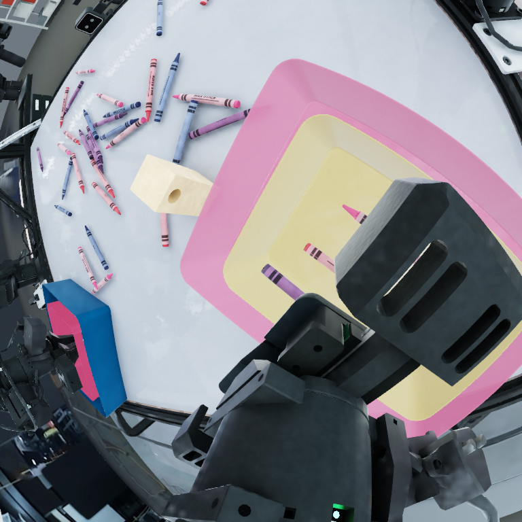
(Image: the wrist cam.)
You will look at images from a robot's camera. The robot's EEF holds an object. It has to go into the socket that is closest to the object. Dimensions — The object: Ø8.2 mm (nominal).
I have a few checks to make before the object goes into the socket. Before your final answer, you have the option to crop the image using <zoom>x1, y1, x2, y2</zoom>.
<zoom>120, 150, 320, 350</zoom>
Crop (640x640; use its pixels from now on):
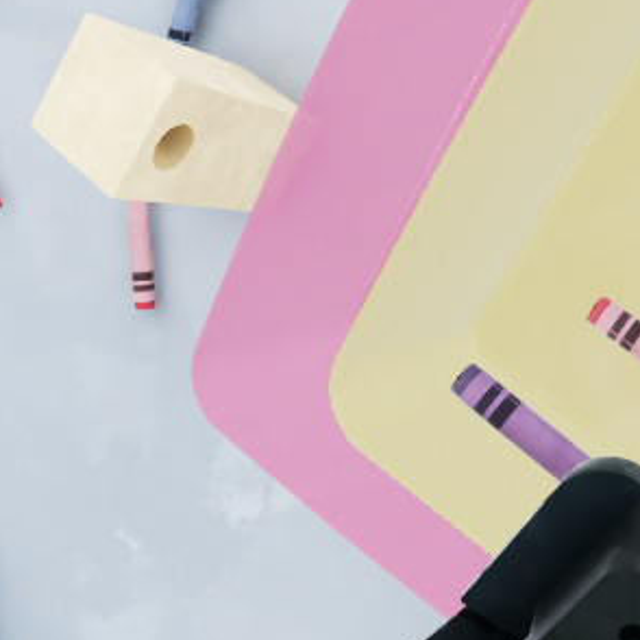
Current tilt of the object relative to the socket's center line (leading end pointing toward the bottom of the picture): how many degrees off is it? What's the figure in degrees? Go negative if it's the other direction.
-1
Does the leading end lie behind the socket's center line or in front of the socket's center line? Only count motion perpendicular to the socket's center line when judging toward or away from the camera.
Behind
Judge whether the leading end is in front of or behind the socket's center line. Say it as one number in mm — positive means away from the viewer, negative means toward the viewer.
3.5
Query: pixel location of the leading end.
[461, 376]
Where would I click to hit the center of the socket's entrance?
[173, 147]
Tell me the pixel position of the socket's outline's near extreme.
[161, 137]
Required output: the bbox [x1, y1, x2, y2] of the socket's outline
[152, 124, 193, 170]
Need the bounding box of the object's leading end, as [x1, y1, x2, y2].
[449, 361, 472, 390]
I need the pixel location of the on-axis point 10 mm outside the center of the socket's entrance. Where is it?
[198, 167]
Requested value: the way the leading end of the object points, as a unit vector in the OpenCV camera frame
[-0.76, -0.63, 0.16]
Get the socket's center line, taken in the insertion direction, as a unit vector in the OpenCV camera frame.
[-0.77, -0.61, 0.21]
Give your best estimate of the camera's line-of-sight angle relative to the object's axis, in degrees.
82°
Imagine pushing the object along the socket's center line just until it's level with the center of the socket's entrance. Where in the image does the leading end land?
[179, 152]
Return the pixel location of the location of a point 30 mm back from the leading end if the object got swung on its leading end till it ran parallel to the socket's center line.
[570, 462]
